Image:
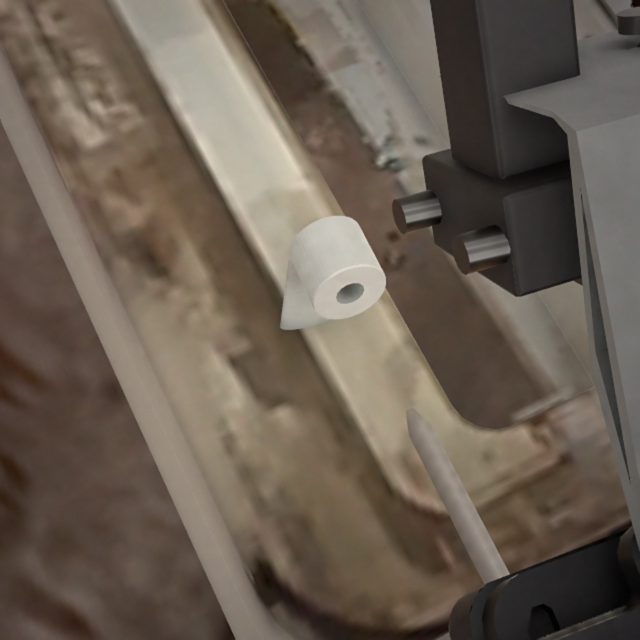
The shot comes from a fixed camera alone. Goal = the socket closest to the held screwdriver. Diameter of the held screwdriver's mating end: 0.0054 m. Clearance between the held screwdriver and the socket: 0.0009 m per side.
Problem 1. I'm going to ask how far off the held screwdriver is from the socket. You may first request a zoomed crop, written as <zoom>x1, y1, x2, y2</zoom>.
<zoom>160, 190, 520, 550</zoom>
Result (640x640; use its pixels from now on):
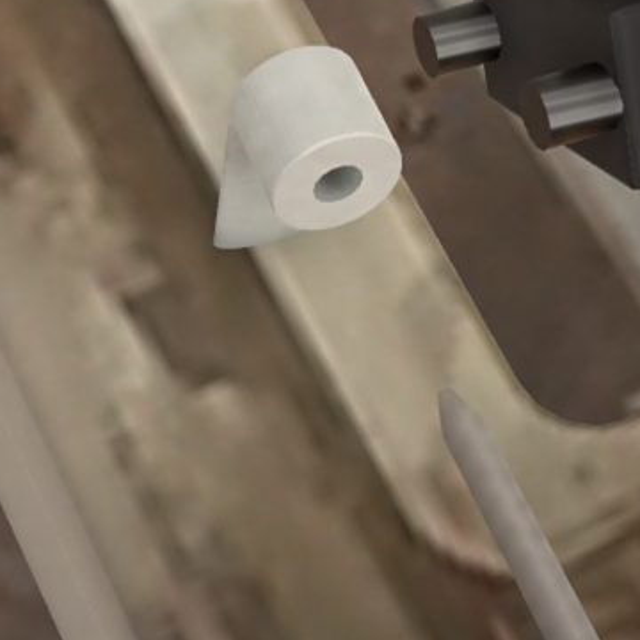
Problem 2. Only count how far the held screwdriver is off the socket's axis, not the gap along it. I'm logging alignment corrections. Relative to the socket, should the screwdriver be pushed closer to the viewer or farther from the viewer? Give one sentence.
It should be pushed farther from the viewer.
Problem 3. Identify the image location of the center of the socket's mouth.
x=338, y=184
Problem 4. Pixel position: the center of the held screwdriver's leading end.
x=442, y=389
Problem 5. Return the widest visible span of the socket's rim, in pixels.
53
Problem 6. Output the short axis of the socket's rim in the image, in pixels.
31
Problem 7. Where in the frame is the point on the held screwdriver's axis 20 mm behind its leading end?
x=512, y=525
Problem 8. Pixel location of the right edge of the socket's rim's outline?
x=362, y=172
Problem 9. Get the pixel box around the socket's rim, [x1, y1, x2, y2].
[312, 165, 363, 202]
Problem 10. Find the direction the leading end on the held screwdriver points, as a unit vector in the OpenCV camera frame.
[-0.36, -0.75, 0.55]
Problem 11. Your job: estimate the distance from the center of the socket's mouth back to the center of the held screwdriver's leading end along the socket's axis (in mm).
37
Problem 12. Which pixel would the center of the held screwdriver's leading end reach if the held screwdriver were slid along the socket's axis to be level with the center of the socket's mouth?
x=334, y=169
